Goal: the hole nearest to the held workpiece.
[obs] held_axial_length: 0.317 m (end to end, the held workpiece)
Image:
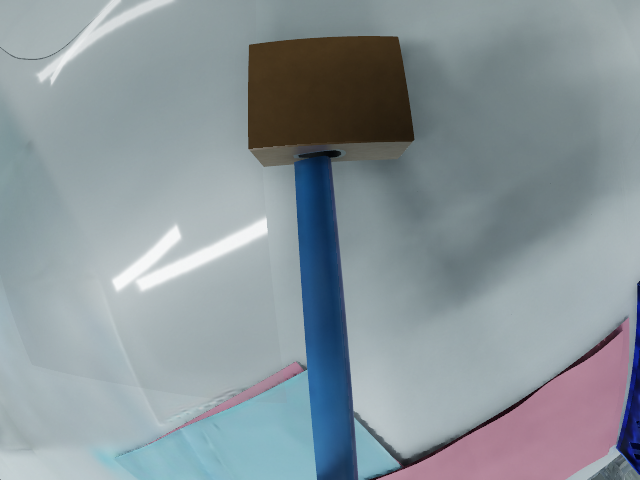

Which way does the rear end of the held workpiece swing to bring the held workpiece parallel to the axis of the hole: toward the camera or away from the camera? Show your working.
If it were straight, the held workpiece would be seen about 76° from end-on
It's seen about 61° from end-on
Its rear end leans 76 - 61 = 15° toward the camera, so its leading end points away from the camera
Answer: away
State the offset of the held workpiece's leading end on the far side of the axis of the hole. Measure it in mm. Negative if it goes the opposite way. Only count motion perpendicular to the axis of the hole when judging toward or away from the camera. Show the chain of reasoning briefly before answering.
Leading end at [312, 162], hole at [319, 154]
Gap along the axis ≈ 1.9 mm
Pushed straight in, it lands at [312, 156]
Its miss has a component of 1.6 px away from the camera
Scale that way ≈ 0.73 px/mm
Offset = 1.6 / 0.73 = 2.2 mm
Answer: 2.2
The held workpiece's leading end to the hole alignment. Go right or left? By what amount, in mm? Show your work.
Leading end at [312, 162], hole at [319, 154]
Gap along the axis ≈ 1.9 mm
Pushed straight in, it lands at [312, 156]
Its miss has a component of 7.4 px left
Scale that way ≈ 2.84 px/mm
Offset = 7.4 / 2.84 = 2.6 mm
Answer: right, 2.6 mm
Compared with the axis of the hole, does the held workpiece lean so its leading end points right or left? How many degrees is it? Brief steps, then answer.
Leading end at [312, 162]
50 mm back along its center line: [324, 305]
If it were straight, that would be at [321, 303]
The difference has a component of 3.0 px right
At about 3.02 px/mm, that's 3.0 / 3.02 = 1.0 mm
Its rear end leans asin(1.0 / 50) = 1° that way, so its leading end points left
Answer: left, 1°
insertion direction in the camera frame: [-0.06, -1.00, 0.00]
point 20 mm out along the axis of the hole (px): [323, 211]
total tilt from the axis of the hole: 15°
